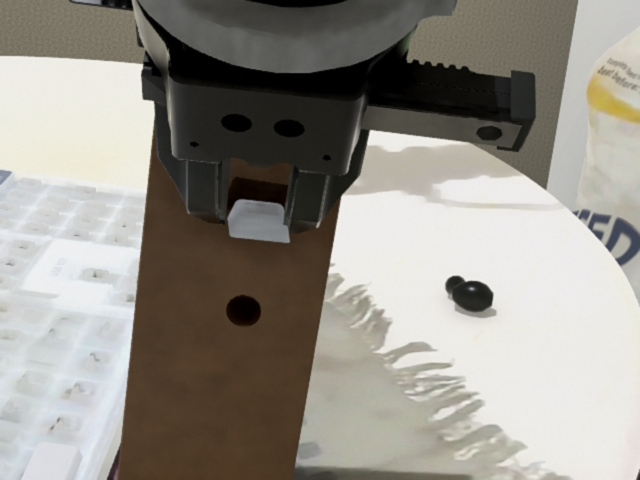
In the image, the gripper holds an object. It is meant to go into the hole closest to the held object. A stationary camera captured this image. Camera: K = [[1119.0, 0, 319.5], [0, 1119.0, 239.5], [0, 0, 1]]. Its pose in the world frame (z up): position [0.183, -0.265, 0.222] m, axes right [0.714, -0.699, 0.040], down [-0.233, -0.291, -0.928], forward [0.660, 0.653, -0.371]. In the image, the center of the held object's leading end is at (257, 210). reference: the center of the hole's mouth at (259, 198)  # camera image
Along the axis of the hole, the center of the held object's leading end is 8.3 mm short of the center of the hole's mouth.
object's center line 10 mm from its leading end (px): (260, 222)
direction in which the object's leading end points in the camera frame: [-0.12, -0.34, 0.93]
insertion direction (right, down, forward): [0.03, -0.37, 0.93]
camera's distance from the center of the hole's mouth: 31.9 cm
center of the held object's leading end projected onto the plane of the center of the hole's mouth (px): (259, 200)
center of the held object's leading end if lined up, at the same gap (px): (257, 208)
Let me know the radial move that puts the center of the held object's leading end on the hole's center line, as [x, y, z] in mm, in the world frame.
[0.0, 0.0, 0.6]
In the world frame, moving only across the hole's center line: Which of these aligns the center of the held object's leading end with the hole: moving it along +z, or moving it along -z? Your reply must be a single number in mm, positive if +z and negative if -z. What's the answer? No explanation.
1
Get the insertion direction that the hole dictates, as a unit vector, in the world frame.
[0.72, 0.69, 0.00]
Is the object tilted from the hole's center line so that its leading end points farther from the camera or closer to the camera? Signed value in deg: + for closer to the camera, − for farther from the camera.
-3.5
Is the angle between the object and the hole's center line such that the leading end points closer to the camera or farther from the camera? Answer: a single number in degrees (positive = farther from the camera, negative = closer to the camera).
3.5
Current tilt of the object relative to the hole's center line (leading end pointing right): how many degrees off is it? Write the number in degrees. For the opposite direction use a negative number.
-7.9
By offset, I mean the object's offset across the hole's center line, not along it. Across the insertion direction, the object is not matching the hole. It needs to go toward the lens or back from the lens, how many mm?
Toward the lens, 1 mm.
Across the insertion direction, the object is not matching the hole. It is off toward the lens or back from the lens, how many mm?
Back from the lens, 1 mm.
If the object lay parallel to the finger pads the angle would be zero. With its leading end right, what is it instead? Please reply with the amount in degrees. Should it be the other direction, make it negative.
-6.3
